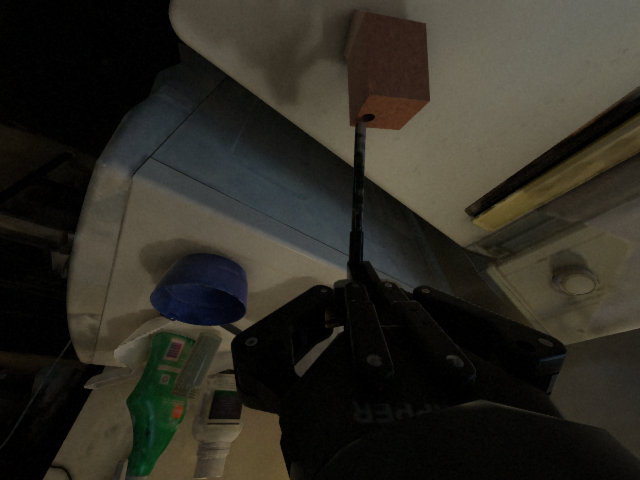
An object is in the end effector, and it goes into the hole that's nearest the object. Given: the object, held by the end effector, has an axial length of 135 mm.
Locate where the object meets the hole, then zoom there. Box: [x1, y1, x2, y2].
[320, 100, 420, 200]
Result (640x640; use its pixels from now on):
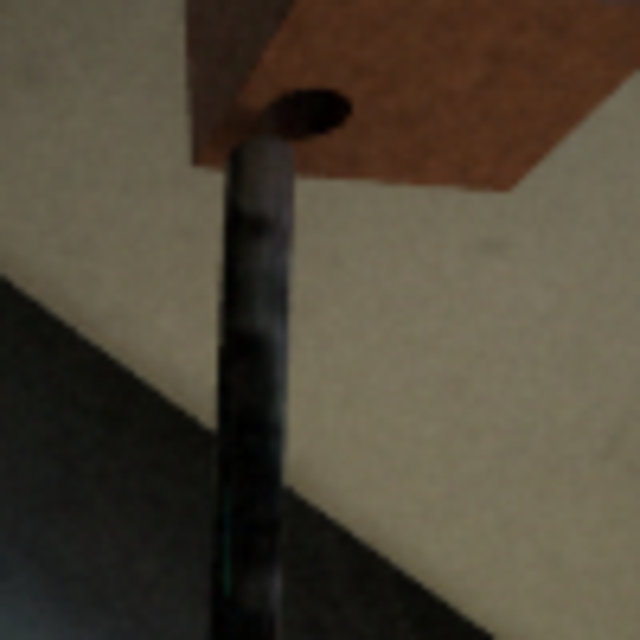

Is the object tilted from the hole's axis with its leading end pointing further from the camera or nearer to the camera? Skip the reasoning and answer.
further

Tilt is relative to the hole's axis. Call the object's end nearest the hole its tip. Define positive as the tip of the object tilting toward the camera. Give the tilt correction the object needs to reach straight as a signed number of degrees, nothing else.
3
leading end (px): (261, 149)
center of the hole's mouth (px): (305, 114)
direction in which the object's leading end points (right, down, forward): [0.04, -1.00, 0.06]
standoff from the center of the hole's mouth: 3.7 mm
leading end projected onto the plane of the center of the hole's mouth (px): (259, 120)
